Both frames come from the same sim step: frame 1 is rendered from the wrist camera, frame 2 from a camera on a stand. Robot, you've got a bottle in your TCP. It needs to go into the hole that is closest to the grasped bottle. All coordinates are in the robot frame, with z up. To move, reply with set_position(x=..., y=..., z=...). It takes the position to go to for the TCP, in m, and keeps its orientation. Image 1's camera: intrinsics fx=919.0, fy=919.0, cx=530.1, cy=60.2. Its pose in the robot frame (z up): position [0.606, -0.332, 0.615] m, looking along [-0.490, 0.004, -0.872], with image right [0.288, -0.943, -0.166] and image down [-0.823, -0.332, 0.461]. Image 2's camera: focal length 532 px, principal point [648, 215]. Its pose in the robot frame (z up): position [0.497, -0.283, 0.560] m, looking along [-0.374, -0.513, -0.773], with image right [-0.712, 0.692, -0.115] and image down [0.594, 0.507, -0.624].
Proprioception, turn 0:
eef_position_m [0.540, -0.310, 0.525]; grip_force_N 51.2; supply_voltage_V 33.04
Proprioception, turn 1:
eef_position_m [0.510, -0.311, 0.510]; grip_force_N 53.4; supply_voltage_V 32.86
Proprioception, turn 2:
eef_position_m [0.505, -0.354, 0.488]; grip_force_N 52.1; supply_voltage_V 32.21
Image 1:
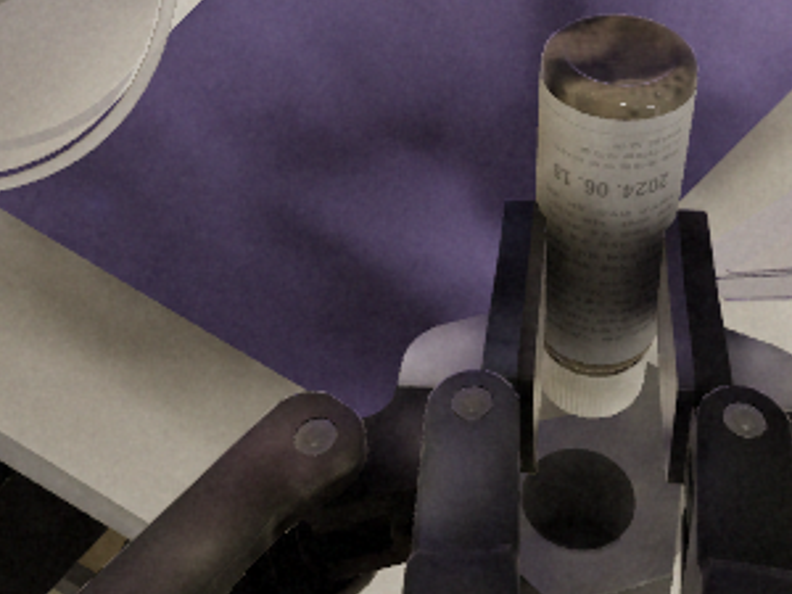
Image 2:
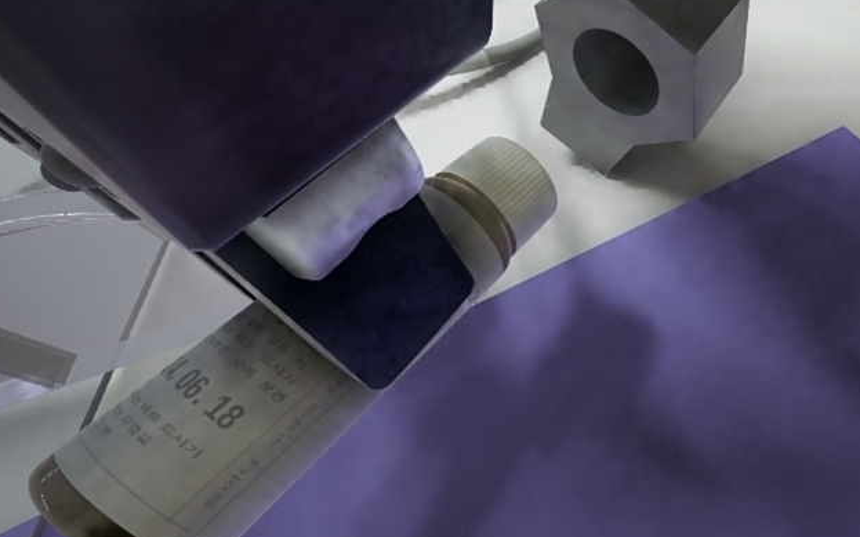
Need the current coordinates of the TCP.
[0.505, -0.354, 0.488]

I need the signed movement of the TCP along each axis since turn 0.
[-0.035, -0.044, -0.037]
